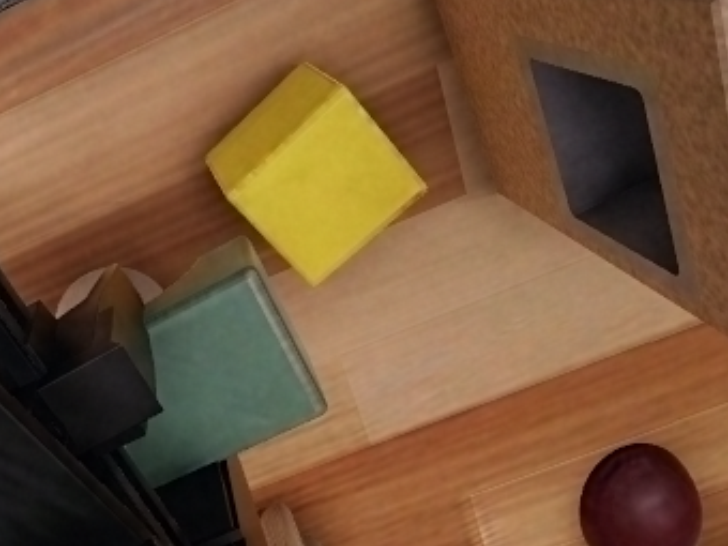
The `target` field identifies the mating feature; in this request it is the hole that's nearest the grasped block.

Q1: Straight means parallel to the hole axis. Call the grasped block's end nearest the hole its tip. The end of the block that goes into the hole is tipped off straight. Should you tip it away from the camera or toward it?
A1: away
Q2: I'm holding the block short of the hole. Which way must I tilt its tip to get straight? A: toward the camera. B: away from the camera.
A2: B
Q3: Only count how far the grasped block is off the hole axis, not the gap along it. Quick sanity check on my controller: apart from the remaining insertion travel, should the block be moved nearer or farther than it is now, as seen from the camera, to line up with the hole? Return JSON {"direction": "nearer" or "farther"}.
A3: {"direction": "nearer"}
